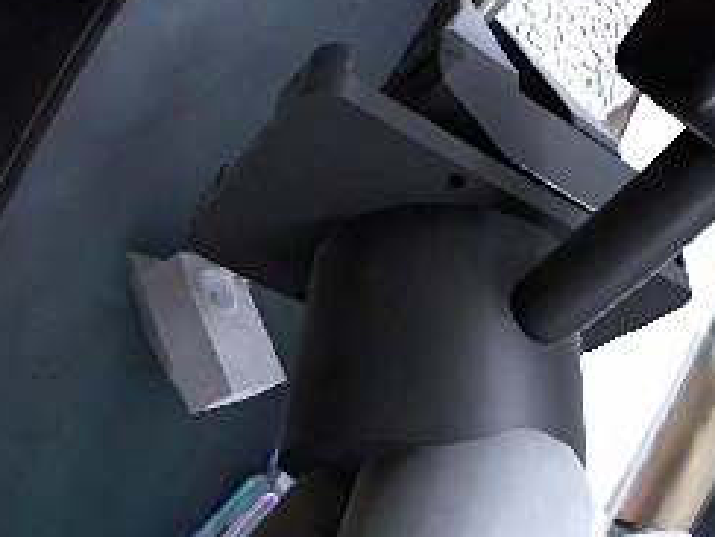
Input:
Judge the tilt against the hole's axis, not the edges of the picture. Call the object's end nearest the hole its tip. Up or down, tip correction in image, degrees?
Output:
Up 11.8°

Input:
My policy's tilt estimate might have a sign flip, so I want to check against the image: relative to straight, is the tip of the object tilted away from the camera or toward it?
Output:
The tip is tilted away from the camera.
